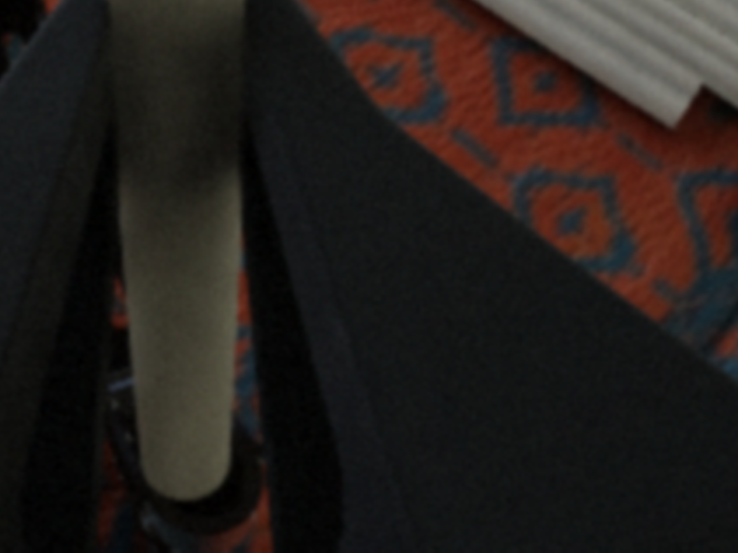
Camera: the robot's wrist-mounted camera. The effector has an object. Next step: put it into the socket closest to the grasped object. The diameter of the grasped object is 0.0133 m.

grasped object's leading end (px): (185, 462)
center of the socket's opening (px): (205, 480)
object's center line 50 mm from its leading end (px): (182, 295)
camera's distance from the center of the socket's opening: 19.7 cm
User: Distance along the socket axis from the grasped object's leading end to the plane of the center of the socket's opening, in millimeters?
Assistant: Can't tell exactly when looking along the axis: roughly 6 to 26 mm. A side view would settle it.
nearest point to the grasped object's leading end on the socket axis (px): (206, 465)
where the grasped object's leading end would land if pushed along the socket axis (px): (186, 477)
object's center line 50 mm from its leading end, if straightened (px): (181, 377)
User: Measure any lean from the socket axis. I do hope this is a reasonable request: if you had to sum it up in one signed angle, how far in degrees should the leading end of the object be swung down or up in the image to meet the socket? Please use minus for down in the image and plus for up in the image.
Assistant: +13°
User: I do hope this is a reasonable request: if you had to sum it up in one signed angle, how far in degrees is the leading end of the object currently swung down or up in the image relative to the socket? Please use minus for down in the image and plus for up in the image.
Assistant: -13°
